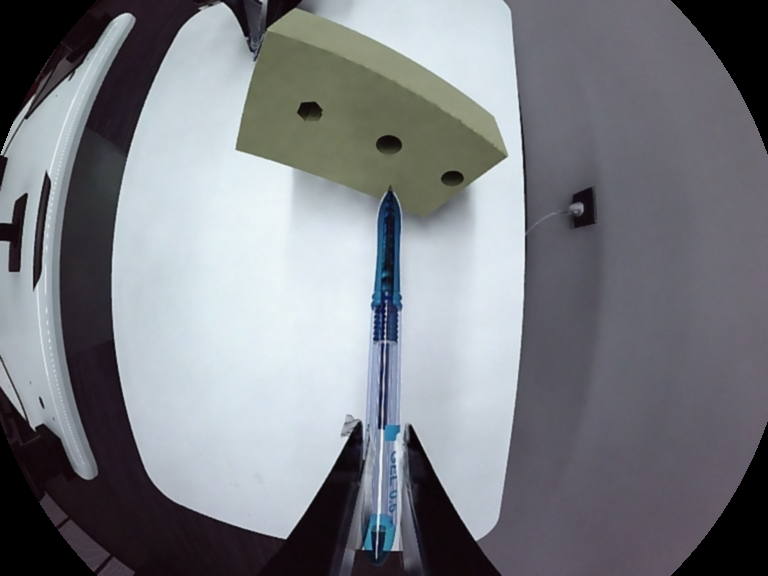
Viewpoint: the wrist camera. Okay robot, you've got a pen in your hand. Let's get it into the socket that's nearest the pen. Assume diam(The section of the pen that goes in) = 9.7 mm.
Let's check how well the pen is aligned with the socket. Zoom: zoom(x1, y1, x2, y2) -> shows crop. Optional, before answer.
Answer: zoom(300, 80, 440, 220)
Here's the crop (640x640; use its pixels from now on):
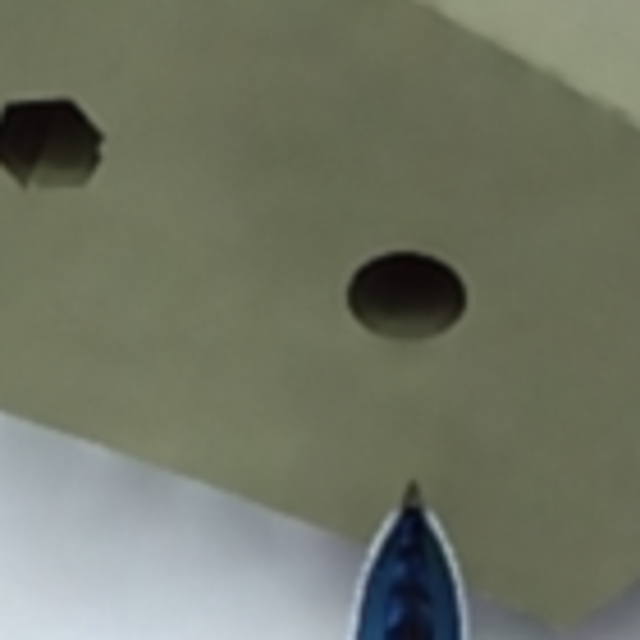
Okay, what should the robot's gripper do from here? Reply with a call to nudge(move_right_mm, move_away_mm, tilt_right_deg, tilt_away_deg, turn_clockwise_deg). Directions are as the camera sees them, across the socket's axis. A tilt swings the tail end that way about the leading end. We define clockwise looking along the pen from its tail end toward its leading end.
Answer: nudge(-1.6, -0.2, -1, 4, 0)
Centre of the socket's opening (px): (406, 297)
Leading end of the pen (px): (413, 481)
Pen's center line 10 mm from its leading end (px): (411, 557)
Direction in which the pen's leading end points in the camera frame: [0.03, -0.90, 0.43]
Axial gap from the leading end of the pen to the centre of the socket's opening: 27 mm
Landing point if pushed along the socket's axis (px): (421, 299)
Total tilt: 4 degrees
